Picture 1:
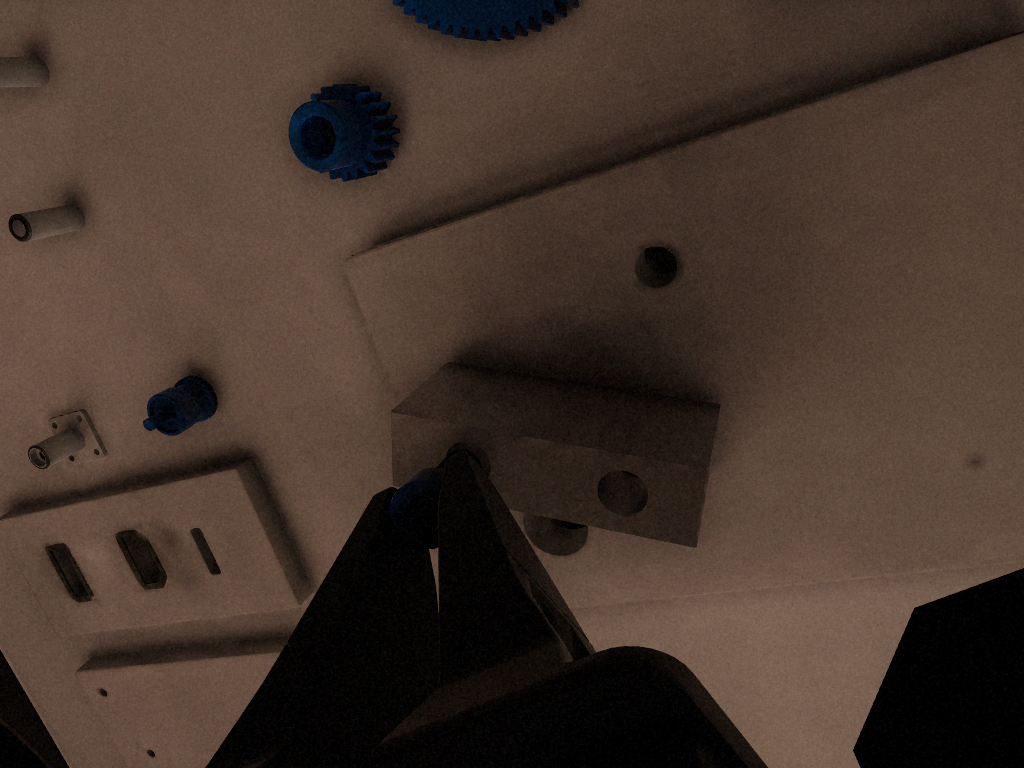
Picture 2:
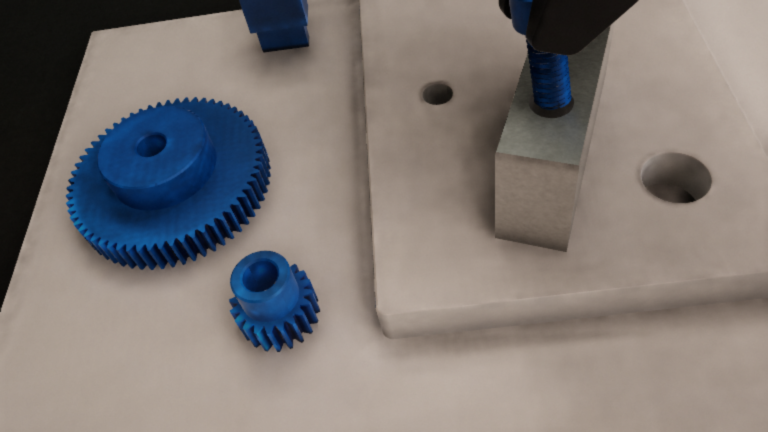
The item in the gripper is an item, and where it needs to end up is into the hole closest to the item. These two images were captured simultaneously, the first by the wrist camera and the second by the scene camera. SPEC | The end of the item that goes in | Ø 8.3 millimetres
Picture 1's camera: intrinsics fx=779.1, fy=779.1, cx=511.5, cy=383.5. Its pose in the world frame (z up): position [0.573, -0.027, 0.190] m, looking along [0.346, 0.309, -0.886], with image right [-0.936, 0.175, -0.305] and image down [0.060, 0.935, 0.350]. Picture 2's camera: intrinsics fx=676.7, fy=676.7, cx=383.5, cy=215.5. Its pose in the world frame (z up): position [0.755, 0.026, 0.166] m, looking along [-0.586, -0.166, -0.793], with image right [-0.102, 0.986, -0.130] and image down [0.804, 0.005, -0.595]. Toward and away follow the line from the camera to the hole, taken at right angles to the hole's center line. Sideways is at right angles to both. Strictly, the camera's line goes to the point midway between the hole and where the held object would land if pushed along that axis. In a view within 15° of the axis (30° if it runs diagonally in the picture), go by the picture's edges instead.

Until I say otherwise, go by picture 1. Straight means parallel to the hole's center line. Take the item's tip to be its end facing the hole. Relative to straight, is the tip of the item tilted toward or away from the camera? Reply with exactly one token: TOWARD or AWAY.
AWAY
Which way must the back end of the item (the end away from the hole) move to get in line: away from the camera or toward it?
Away from the camera
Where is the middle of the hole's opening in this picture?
(467, 463)
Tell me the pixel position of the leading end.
(463, 467)
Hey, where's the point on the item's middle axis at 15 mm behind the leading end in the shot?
(443, 490)
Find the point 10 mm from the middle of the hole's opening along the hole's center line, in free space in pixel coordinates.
(450, 485)
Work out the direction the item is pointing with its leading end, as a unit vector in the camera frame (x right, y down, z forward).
[0.19, -0.19, 0.96]
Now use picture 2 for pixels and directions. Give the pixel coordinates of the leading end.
(552, 99)
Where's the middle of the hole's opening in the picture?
(551, 102)
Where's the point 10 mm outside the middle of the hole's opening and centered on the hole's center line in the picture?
(554, 68)
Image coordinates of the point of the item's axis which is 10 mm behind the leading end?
(548, 62)
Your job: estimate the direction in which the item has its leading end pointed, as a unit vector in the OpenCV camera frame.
[0.26, 0.70, 0.67]
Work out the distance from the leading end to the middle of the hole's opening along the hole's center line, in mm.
1
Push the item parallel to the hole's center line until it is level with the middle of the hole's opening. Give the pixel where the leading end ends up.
(552, 104)
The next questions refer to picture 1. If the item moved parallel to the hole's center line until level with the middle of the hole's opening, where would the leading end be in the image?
(465, 464)
